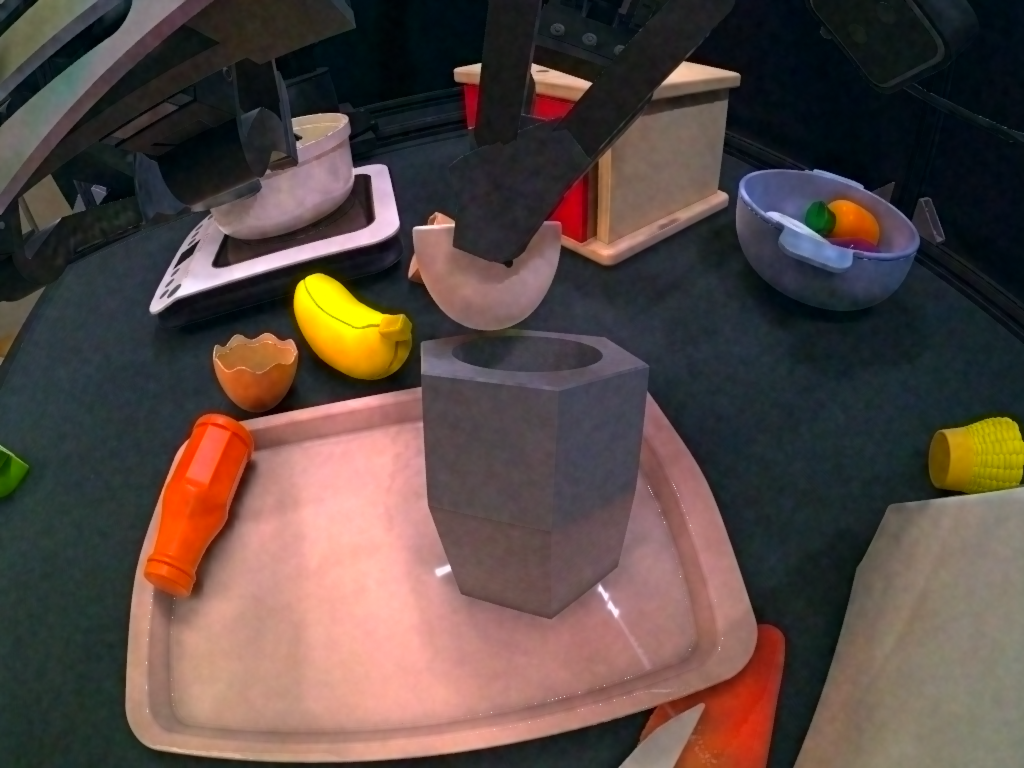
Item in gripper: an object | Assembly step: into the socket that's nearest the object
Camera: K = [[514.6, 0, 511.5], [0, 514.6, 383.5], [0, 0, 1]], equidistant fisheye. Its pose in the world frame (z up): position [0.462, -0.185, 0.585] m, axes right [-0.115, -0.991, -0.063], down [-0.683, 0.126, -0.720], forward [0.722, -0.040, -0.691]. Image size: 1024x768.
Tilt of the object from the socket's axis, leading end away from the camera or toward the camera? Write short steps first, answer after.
Leading end at [490, 328]
10 mm back along its center line: [489, 292]
If it were straight, that would be at [490, 292]
The difference has a component of 0.1 px toward the camera
At about 0.47 px/mm, that's 0.1 / 0.47 = 0.2 mm
Its rear end leans asin(0.2 / 10) = 1° that way, so its leading end points away from the camera
Answer: away

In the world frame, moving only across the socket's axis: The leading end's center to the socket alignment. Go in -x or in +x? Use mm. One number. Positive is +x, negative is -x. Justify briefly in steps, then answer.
Move right ≈ 9.9 mm, along [-0.12, -0.99, -0.08]
Move away from the camera ≈ -8.4 mm, along [0.89, -0.07, -0.45]
x: 9.9 × -0.12 + -8.4 × 0.89 = -8.7 mm
Answer: -8.7

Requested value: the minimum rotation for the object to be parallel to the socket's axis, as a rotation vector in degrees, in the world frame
[2, 1, -1]

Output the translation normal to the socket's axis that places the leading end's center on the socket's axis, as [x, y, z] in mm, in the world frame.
[-8.7, -9.2, 3.0]

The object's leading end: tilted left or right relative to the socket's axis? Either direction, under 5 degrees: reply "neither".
neither

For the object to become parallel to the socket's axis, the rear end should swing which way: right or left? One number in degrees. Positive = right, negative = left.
2

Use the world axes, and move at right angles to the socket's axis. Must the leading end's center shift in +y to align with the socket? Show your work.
Move right ≈ 9.9 mm, along [-0.12, -0.99, -0.08]
Move away from the camera ≈ -8.4 mm, along [0.89, -0.07, -0.45]
y: 9.9 × -0.99 + -8.4 × -0.07 = -9.2 mm
Answer: no

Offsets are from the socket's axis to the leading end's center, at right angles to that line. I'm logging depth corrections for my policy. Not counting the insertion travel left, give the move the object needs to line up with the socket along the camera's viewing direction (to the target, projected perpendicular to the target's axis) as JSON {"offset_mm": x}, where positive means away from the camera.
{"offset_mm": -8.4}

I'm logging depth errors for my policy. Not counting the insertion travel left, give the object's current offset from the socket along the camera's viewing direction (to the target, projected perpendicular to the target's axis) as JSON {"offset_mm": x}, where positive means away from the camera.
{"offset_mm": 8.4}

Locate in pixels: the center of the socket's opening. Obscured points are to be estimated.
[527, 351]

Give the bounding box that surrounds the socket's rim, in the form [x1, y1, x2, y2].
[451, 335, 602, 371]

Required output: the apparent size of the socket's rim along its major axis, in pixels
151 px

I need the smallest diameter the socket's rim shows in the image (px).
36 px

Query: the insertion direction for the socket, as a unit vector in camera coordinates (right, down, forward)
[-0.01, 0.96, 0.30]

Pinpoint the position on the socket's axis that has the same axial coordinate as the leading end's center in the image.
[527, 335]

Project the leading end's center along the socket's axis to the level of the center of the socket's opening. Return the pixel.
[490, 343]
